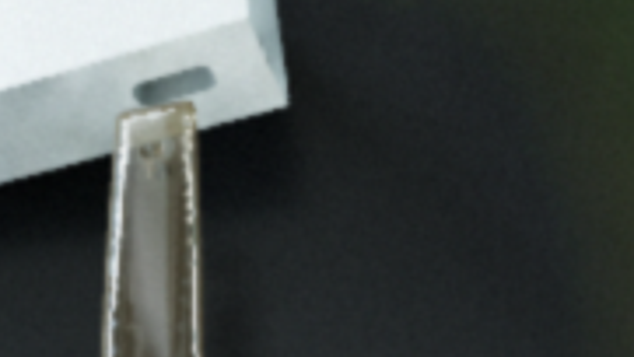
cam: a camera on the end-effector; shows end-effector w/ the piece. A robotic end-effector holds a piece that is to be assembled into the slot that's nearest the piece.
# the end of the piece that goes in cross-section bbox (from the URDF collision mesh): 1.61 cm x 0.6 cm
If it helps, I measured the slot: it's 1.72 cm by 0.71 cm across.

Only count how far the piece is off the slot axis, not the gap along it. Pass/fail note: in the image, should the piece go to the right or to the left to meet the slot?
To the right

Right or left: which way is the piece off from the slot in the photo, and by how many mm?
Left, 3.6 mm

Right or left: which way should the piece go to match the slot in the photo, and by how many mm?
Right, 3.6 mm

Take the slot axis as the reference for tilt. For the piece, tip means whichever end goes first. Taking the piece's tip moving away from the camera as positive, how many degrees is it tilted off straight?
6°

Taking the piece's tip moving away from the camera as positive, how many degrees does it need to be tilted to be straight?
-6°

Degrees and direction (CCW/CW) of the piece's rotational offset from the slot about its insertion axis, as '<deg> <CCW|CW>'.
8 CW

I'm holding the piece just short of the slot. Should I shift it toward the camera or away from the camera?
I should shift it toward the camera.

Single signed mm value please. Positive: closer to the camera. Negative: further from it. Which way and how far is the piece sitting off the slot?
-2.2

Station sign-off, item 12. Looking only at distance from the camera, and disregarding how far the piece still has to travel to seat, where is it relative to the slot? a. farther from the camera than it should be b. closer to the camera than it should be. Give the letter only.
a
